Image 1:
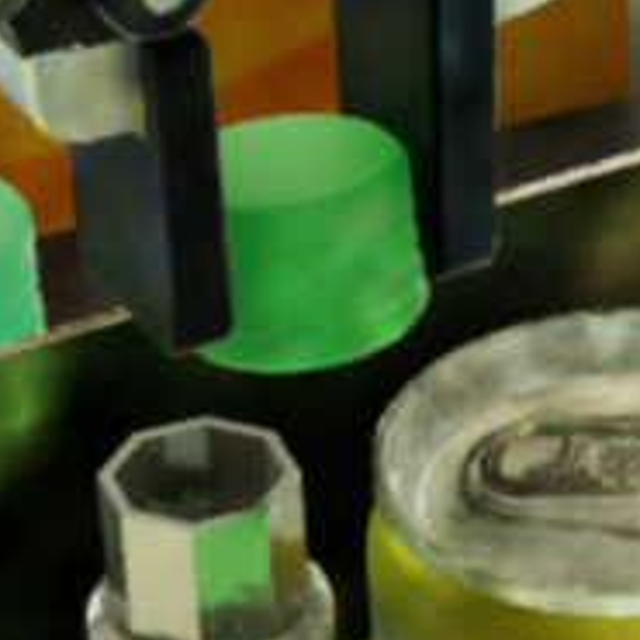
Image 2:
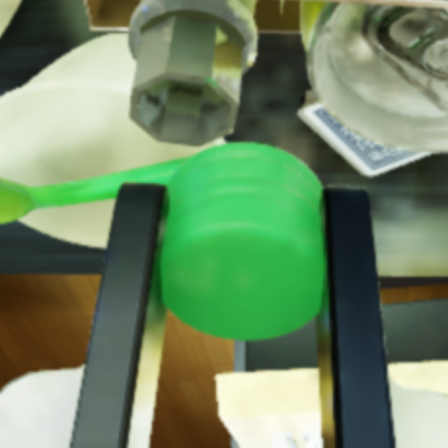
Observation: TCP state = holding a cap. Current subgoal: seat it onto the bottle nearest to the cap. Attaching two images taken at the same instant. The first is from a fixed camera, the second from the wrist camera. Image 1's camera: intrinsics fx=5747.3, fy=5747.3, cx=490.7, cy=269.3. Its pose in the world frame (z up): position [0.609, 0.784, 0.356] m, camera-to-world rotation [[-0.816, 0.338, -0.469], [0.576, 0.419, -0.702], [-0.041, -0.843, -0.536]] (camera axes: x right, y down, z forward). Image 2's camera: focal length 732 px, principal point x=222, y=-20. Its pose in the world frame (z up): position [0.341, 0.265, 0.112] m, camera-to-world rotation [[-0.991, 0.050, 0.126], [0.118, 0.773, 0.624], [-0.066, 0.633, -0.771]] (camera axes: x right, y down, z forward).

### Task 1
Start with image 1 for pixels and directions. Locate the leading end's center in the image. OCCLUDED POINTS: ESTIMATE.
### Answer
x=302, y=323
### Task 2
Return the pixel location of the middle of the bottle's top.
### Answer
x=198, y=473
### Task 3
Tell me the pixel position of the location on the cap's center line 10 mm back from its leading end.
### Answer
x=290, y=233
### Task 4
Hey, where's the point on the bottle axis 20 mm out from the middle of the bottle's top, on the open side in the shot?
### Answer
x=184, y=308
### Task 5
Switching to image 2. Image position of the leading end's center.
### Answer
x=245, y=194
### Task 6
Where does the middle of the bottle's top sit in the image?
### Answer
x=182, y=111
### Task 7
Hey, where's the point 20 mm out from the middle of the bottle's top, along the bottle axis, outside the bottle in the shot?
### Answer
x=169, y=208
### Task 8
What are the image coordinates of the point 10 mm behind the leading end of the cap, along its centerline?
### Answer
x=243, y=244
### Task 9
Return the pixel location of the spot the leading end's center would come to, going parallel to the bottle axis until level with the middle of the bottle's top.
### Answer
x=248, y=122
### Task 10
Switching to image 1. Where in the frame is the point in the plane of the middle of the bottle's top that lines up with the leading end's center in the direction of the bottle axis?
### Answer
x=311, y=448
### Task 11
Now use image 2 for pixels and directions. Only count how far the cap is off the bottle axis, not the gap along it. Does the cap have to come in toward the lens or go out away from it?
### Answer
in
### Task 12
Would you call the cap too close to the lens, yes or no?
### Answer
No
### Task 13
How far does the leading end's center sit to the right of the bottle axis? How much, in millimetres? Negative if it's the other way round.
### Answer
12.0
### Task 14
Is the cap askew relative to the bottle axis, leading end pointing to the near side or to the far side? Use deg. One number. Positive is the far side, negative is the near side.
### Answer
9
